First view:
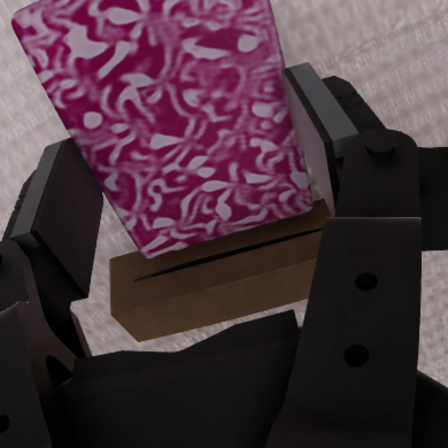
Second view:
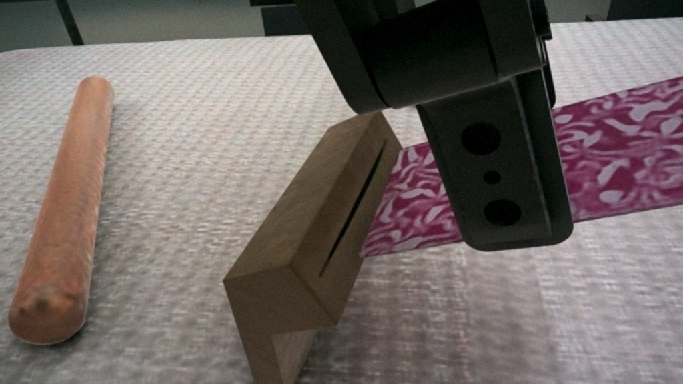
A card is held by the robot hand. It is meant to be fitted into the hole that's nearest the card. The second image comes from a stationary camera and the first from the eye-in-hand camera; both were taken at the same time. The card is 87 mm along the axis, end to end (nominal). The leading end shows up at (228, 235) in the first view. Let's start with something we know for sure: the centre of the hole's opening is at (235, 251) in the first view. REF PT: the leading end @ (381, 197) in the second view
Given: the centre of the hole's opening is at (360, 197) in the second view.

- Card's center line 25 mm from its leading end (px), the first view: (205, 178)
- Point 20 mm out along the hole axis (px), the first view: (220, 214)
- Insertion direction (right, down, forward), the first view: [0.21, 0.63, 0.75]
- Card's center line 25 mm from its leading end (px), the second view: (459, 179)
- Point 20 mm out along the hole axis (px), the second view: (416, 179)
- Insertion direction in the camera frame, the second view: [-0.79, 0.27, 0.54]
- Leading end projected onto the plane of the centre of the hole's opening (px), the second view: (364, 202)
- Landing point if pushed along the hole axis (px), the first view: (232, 246)
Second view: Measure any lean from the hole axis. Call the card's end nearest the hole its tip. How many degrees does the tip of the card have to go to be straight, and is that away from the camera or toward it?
4°, away from the camera
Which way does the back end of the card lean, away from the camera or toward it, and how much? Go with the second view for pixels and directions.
Away from the camera, 4 degrees.
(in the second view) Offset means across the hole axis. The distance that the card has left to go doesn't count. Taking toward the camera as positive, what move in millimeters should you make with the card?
1.5 mm
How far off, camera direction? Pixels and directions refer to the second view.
1.5 mm too far from the camera.
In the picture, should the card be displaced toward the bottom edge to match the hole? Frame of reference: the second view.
No
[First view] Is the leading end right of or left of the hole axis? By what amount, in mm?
0.1 mm left
